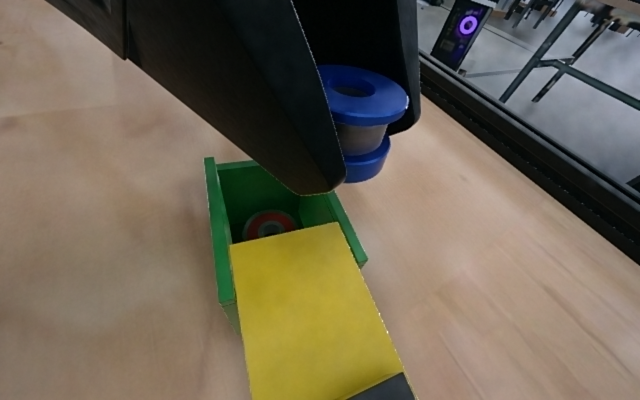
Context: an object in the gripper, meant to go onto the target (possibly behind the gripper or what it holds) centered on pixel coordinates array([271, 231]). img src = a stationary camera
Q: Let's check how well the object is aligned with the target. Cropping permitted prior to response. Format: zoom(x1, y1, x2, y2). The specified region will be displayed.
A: zoom(170, 70, 450, 350)
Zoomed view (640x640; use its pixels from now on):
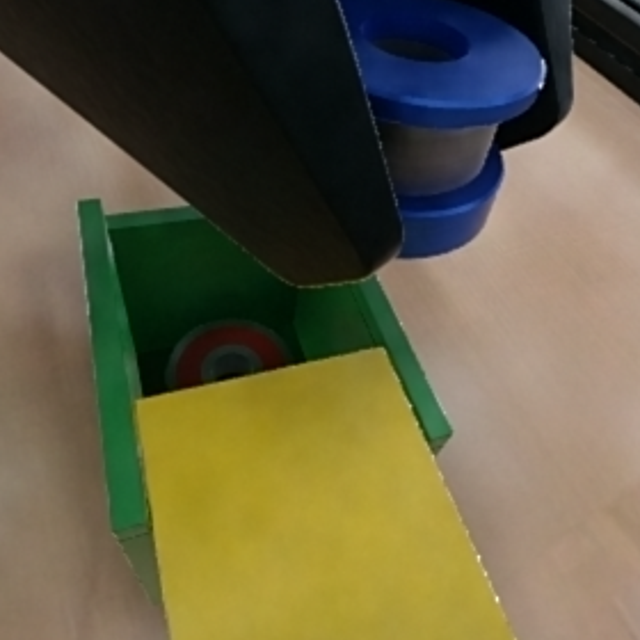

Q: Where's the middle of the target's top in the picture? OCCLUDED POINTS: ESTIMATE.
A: [232, 370]

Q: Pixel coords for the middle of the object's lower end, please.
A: [383, 188]

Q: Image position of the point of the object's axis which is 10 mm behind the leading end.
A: [404, 86]

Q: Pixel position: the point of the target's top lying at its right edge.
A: [297, 379]

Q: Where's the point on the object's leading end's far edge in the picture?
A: [383, 132]

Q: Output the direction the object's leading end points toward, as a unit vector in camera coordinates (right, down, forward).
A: [-0.12, 0.68, 0.73]

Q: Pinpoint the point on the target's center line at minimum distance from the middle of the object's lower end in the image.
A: [237, 154]

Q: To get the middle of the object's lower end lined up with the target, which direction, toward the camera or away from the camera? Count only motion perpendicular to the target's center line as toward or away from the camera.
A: away

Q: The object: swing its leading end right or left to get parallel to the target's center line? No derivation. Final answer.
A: left

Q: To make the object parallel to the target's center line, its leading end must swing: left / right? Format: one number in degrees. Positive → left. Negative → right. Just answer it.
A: 3

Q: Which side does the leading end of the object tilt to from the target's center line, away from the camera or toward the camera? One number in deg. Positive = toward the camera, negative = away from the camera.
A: 4

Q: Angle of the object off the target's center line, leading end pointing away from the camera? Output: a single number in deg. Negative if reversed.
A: -4

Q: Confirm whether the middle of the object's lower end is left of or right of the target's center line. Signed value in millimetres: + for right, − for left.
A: 13.9
